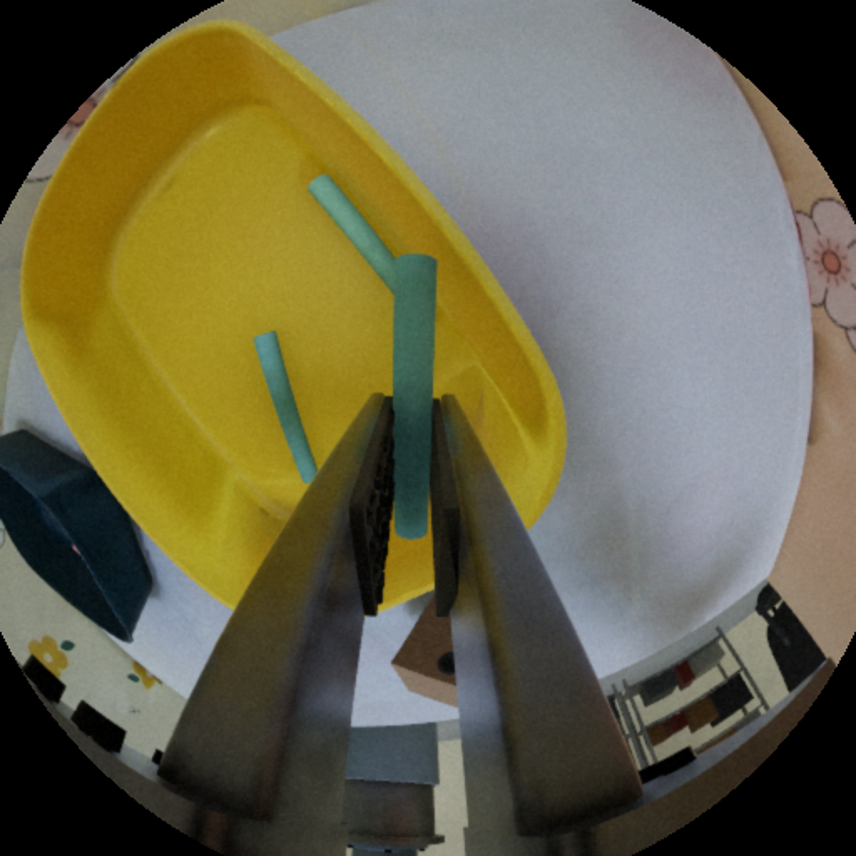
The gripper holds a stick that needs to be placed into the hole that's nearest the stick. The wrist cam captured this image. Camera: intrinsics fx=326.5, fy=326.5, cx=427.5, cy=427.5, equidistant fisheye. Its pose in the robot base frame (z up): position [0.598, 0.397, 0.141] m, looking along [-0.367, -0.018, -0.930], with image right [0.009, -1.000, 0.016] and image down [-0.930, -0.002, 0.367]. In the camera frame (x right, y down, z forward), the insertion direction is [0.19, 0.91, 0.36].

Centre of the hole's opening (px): x=451, y=663
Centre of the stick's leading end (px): x=411, y=532
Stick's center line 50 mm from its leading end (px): x=413, y=347
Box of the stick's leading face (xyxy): [394, 524, 427, 540]
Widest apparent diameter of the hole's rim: 23 px
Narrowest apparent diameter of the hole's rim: 18 px
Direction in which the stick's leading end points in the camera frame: [-0.02, 0.98, 0.18]
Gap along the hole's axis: 91 mm
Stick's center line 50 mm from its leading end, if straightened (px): x=362, y=354
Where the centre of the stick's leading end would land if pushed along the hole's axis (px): x=456, y=670

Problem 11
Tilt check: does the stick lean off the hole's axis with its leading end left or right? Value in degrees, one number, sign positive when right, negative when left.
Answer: -15

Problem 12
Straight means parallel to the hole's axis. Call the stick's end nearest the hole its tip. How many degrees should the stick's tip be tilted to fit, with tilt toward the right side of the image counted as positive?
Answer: 15°

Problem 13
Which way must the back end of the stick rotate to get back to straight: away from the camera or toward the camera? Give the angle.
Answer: Toward the camera, 9°

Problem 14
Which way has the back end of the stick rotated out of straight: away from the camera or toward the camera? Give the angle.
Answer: Away from the camera, 9°

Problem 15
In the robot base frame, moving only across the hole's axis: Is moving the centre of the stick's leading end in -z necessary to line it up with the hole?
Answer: Yes

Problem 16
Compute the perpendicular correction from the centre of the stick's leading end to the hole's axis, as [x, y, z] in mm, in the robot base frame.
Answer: [-0.4, 2.0, -4.7]

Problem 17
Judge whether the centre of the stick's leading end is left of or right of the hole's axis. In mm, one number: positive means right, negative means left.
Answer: +1

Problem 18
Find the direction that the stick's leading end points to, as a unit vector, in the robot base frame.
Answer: [-0.98, 0.02, 0.19]

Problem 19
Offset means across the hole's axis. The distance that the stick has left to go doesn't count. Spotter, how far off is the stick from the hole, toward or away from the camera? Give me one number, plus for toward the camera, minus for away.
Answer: +5 mm

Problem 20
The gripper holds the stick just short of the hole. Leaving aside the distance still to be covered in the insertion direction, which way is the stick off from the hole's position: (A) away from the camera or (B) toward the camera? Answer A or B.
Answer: B

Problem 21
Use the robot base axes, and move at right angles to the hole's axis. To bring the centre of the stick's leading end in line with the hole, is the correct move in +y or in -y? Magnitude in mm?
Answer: +y, 2 mm
